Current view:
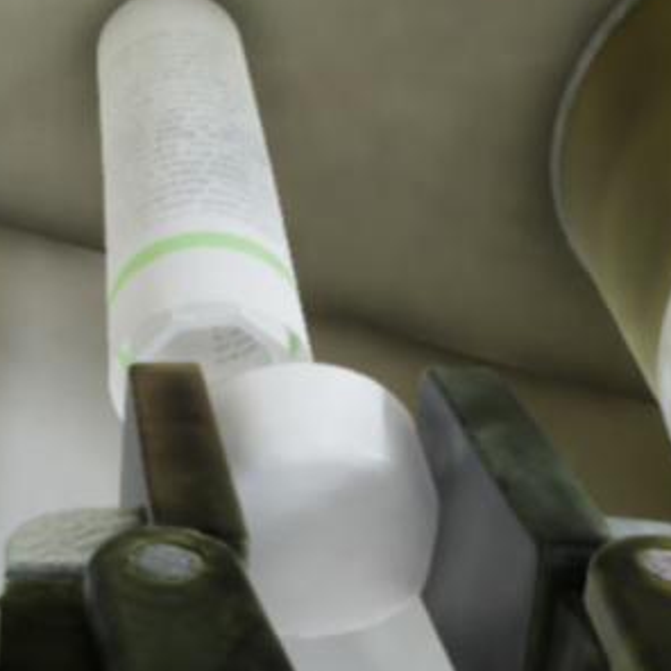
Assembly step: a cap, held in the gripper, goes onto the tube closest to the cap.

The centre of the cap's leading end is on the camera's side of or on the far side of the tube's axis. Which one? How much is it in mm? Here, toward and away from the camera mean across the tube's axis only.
camera's side, 7.9 mm
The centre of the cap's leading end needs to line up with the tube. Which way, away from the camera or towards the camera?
away
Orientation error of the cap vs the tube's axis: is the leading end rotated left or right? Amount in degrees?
left, 1 degree
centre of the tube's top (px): (211, 383)
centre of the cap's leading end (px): (295, 460)
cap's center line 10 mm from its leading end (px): (309, 522)
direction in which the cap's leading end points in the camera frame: [0.05, -0.49, 0.87]
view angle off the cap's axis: 37 degrees
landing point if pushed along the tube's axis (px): (266, 317)
